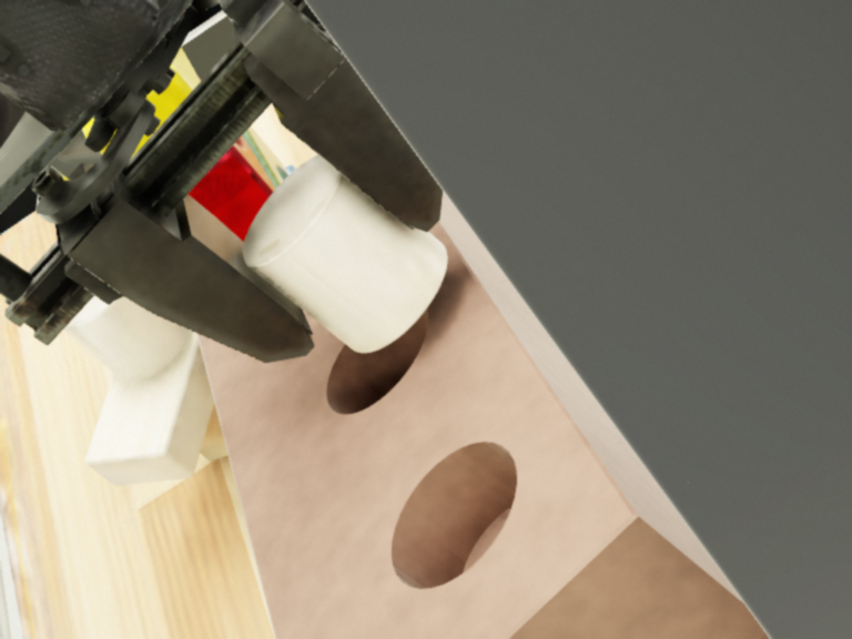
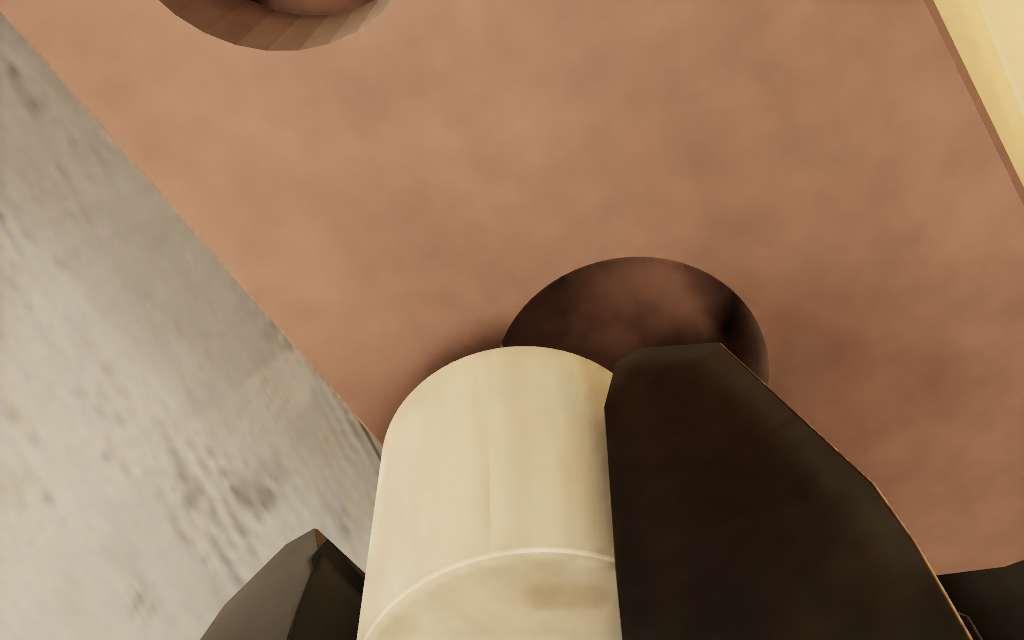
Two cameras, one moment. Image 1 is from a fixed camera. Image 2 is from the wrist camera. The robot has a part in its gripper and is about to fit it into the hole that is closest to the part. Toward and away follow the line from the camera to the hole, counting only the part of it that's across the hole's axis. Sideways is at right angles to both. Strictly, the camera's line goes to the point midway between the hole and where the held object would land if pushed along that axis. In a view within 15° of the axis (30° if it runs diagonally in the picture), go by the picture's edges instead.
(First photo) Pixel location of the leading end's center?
(398, 297)

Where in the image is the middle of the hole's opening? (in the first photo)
(376, 355)

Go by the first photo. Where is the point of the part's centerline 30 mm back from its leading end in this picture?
(291, 208)

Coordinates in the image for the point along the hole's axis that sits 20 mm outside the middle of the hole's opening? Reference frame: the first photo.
(308, 300)

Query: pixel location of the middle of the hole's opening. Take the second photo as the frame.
(630, 383)

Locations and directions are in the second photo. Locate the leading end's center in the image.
(520, 464)

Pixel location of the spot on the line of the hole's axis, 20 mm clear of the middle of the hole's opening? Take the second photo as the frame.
(655, 495)

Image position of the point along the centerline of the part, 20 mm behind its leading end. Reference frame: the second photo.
(529, 601)

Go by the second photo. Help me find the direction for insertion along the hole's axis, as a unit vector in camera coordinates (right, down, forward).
[0.00, -0.44, 0.90]

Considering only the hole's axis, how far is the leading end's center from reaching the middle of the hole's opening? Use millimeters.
7 mm

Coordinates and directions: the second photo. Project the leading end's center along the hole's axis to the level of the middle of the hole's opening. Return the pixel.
(519, 426)

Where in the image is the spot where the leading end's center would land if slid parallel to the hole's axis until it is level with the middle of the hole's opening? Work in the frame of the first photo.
(421, 316)

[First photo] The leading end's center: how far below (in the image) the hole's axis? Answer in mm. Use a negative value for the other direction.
-12

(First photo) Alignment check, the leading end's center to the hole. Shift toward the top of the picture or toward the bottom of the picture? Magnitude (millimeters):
down, 12 mm

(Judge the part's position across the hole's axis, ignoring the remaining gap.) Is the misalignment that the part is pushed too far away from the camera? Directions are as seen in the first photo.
No

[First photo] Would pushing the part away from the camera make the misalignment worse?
No

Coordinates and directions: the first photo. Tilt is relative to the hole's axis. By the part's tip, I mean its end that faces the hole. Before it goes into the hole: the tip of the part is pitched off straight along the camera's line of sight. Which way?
Toward the lens
